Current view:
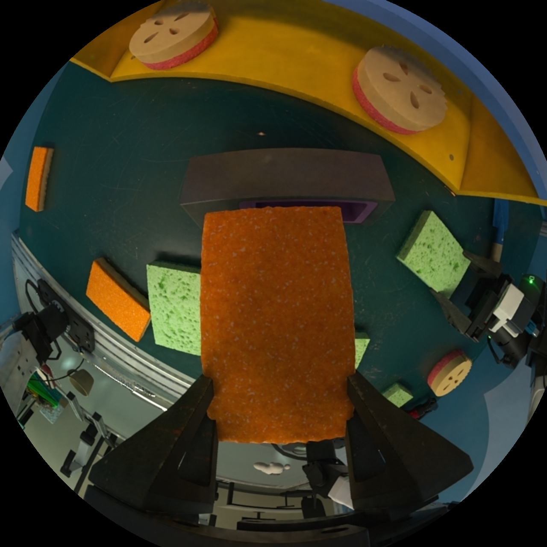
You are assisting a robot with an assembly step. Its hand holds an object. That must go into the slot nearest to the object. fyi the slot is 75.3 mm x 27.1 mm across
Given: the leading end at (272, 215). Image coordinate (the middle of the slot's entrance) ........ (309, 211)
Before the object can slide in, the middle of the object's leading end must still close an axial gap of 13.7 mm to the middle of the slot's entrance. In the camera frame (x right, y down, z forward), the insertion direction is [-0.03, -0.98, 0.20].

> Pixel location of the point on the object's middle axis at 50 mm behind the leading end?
(276, 312)
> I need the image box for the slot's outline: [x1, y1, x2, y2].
[249, 203, 368, 222]
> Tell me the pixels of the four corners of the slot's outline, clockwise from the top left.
(249, 203), (368, 203), (355, 221), (254, 222)
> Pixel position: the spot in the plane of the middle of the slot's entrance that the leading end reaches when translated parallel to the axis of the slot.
(271, 193)
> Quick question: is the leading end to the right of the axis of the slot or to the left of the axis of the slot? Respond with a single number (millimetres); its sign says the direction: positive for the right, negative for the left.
-21.5
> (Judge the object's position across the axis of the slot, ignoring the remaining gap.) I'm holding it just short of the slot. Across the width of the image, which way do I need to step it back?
To the right.
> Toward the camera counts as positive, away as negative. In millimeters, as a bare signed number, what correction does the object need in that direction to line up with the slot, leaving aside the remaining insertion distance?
-24.4
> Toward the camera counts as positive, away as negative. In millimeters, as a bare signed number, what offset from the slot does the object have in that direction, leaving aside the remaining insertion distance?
24.4
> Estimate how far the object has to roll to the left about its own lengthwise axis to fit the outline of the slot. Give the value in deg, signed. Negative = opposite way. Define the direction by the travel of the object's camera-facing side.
0
